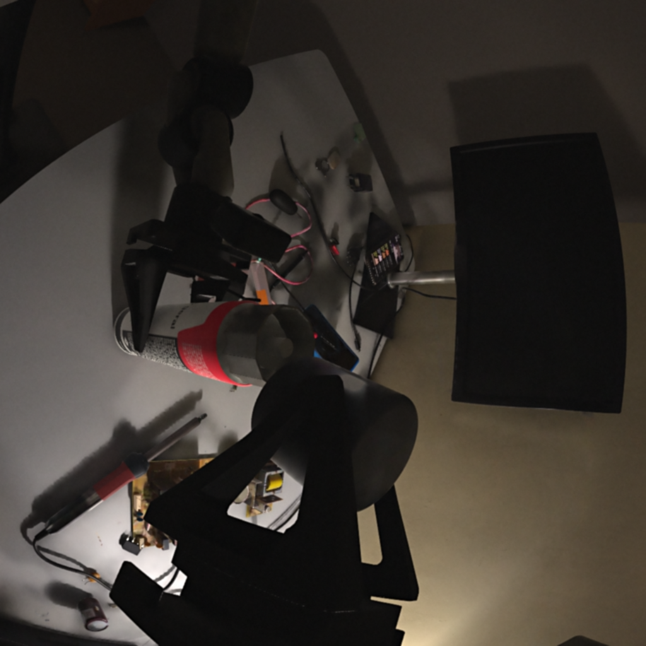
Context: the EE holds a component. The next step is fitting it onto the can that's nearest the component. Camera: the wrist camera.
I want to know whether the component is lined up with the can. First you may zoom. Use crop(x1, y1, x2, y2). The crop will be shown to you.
crop(100, 280, 450, 630)
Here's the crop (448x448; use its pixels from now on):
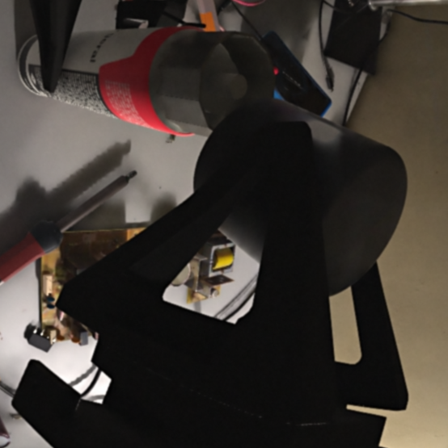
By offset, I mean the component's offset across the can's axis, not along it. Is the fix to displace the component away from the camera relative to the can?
Yes
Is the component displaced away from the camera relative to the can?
No
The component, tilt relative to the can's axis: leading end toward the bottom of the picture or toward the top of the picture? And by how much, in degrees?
13° up
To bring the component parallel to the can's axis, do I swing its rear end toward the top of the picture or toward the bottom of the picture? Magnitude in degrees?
13° up
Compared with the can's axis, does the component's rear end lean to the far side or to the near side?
Near side
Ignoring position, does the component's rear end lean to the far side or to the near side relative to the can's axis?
Near side
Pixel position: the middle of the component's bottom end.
[255, 166]
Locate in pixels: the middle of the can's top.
[240, 86]
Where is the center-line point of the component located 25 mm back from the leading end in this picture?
[302, 195]
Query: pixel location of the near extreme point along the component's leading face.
[197, 159]
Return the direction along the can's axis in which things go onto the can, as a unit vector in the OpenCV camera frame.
[-0.79, -0.02, 0.61]
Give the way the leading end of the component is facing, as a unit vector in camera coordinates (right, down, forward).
[-0.67, -0.21, 0.72]
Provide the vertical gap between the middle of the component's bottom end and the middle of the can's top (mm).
22.2
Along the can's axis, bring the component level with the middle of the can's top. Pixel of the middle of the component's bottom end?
[214, 155]
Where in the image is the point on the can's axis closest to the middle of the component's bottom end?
[282, 90]
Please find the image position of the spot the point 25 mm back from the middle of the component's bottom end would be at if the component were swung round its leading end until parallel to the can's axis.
[312, 180]
